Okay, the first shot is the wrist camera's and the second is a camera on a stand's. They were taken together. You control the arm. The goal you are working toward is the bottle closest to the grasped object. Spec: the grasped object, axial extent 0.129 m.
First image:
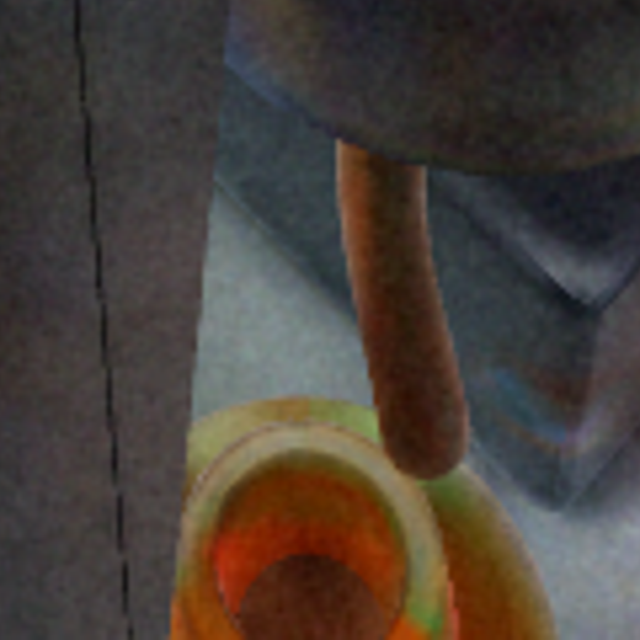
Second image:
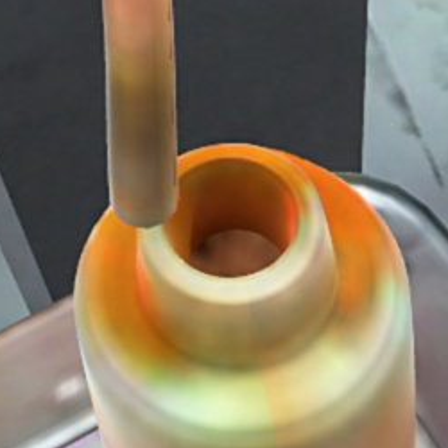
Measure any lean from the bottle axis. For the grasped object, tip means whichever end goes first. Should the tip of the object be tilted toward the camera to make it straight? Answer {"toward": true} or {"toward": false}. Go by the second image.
{"toward": false}
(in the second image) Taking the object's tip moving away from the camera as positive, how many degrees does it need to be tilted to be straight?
4.5°
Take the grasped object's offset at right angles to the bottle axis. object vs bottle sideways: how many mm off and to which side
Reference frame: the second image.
8.4 mm, left
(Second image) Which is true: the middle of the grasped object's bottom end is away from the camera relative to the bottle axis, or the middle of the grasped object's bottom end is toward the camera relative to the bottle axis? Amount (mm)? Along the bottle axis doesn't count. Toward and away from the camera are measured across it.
Toward, 3.7 mm
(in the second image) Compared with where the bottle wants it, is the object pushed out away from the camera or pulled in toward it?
Pulled in
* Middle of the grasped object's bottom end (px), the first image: [424, 433]
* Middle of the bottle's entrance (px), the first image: [310, 557]
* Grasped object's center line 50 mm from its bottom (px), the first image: [435, 128]
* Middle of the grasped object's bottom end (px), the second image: [145, 204]
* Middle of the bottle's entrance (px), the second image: [229, 217]
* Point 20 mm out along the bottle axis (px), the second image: [216, 123]
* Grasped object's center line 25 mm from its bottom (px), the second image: [112, 48]
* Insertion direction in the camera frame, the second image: [0.12, 0.58, 0.81]
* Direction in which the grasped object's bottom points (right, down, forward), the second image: [0.12, 0.64, 0.76]
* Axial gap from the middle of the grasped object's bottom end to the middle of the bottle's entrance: 13.3 mm
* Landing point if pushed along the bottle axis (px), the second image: [159, 261]
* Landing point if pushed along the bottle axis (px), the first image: [420, 512]
